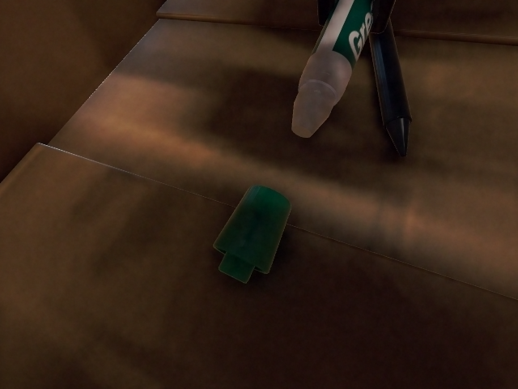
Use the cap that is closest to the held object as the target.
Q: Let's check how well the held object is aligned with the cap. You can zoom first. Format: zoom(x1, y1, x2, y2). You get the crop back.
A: zoom(130, 20, 400, 290)
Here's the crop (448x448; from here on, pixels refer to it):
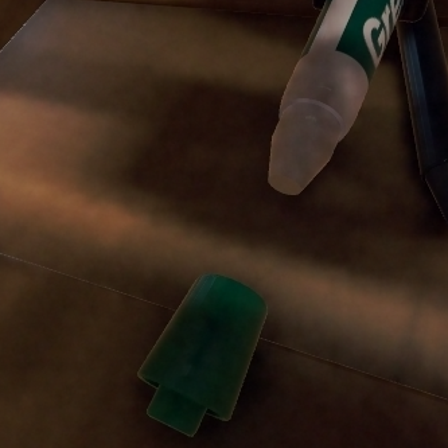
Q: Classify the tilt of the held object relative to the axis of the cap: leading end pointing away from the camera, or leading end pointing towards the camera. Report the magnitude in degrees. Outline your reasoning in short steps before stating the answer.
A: Leading end at (284, 185)
30 mm back along its center line: (331, 77)
If it were straight, that would be at (326, 98)
The difference has a component of 24.1 px towards the camera
At about 3.74 px/mm, that's 24.1 / 3.74 = 6.4 mm
Its rear end leans asin(6.4 / 30) = 12° that way, so its leading end points away from the camera
Answer: 12° away
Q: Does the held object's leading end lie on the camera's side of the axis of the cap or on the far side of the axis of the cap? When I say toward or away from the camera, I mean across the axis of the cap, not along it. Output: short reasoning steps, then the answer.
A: Leading end at (284, 185), cap at (232, 295)
Gap along the axis ≈ 28.7 mm
Pushed straight in, it lands at (233, 290)
Its miss has a component of 4.8 px towards the camera
Scale that way ≈ 1.78 px/mm
Offset = 4.8 / 1.78 = 2.7 mm
Answer: Camera's side
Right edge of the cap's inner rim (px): (264, 310)
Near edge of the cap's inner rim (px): (238, 282)
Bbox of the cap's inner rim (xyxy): [200, 275, 265, 313]
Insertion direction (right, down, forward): [-0.42, 0.84, -0.35]
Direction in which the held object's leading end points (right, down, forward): [-0.41, 0.90, -0.14]
